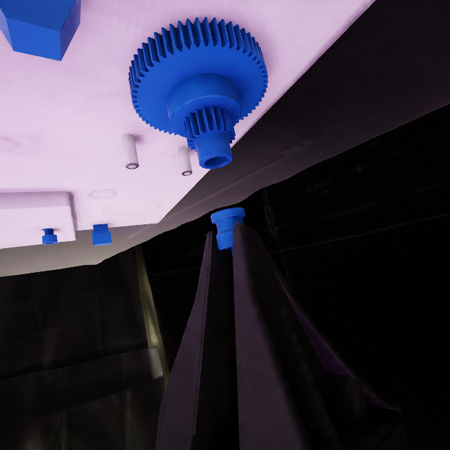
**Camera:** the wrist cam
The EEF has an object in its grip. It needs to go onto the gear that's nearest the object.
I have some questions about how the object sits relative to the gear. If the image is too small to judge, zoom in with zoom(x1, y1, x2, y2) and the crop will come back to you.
zoom(160, 120, 290, 250)
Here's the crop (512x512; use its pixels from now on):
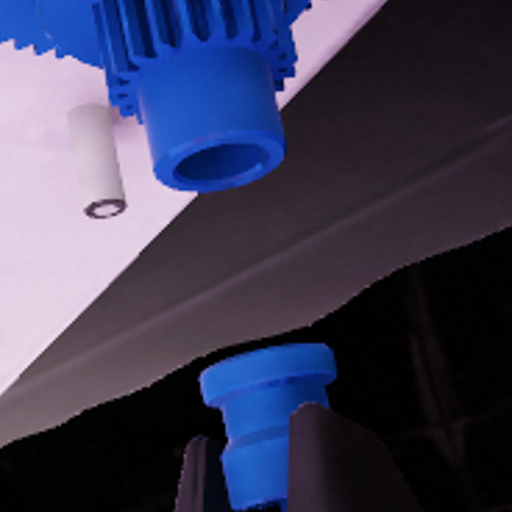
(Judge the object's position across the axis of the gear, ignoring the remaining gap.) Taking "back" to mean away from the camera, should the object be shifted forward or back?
back
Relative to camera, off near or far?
Near
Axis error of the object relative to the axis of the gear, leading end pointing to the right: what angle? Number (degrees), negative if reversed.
0
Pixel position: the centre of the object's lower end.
(265, 361)
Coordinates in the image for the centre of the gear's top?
(221, 165)
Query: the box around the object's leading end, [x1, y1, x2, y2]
[198, 341, 331, 379]
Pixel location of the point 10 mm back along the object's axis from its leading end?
(284, 452)
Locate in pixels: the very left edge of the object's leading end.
(198, 375)
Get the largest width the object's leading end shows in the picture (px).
136
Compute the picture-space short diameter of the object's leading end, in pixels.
26
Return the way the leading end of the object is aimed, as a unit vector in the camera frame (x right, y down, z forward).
[-0.21, -0.97, 0.14]
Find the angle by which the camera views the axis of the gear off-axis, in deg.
67
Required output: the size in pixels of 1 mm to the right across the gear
8.9
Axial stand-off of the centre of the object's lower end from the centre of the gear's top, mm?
23.4 mm
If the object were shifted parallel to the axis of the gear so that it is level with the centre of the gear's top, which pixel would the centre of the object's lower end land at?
(222, 159)
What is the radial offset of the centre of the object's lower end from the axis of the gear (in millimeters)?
1.7
